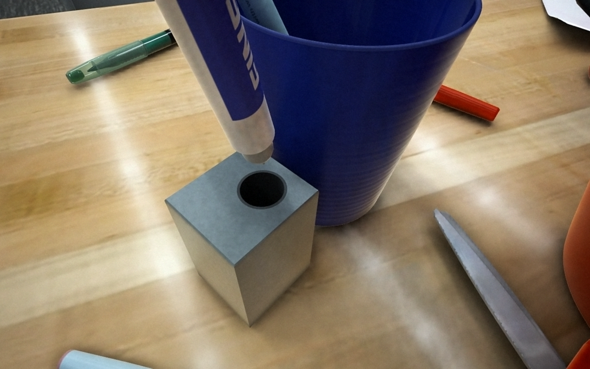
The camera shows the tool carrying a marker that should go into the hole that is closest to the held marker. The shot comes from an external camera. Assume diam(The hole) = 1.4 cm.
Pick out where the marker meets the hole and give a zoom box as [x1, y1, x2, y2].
[140, 0, 400, 260]
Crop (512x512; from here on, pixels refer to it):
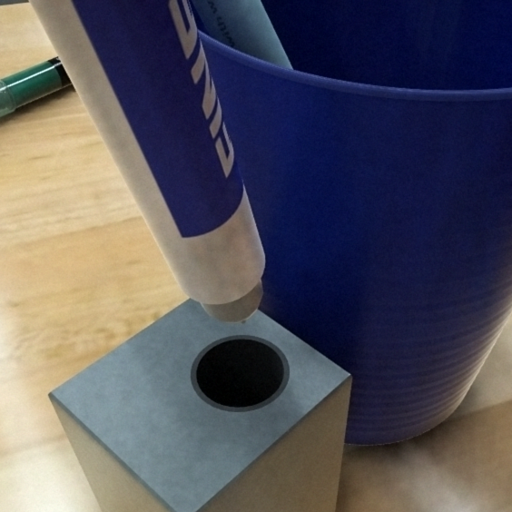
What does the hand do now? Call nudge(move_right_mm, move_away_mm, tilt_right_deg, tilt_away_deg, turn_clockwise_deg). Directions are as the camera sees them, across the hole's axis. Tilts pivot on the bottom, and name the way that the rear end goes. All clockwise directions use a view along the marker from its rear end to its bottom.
nudge(-1.0, -0.4, 9, 13, 0)
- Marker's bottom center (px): (243, 321)
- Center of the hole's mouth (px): (240, 371)
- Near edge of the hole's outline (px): (242, 407)
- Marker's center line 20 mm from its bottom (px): (210, 241)
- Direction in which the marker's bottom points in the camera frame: [0.11, 0.42, 0.90]
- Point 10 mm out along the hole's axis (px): (236, 329)
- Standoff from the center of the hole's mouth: 11 mm
